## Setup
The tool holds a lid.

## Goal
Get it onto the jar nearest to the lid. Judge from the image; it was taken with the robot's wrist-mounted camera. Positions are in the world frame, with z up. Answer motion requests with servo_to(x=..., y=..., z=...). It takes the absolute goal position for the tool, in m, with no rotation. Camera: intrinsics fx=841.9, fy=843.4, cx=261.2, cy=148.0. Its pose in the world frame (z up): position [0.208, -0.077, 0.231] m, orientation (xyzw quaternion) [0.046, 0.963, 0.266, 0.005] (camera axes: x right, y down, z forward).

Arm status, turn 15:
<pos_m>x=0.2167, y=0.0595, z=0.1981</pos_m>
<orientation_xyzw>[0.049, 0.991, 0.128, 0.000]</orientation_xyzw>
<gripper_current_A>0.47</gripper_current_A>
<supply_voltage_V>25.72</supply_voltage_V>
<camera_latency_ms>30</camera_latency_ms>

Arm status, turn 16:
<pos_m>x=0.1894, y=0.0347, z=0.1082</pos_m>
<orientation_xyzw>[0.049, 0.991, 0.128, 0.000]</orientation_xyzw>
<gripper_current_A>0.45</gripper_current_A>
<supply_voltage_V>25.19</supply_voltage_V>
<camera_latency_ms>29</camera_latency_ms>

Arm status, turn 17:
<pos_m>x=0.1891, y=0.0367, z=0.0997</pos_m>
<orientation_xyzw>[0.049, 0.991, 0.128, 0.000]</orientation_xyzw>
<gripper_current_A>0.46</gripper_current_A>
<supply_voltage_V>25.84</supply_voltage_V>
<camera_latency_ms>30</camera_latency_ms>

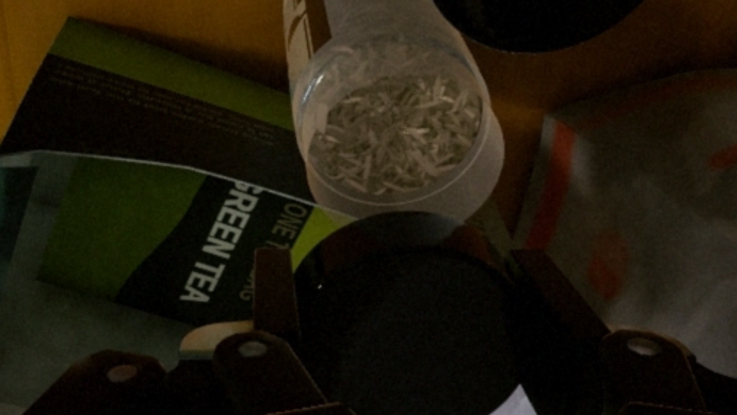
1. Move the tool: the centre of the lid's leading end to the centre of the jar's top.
servo_to(x=0.1852, y=0.0147, z=0.0670)
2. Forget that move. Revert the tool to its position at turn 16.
servo_to(x=0.1894, y=0.0347, z=0.1082)
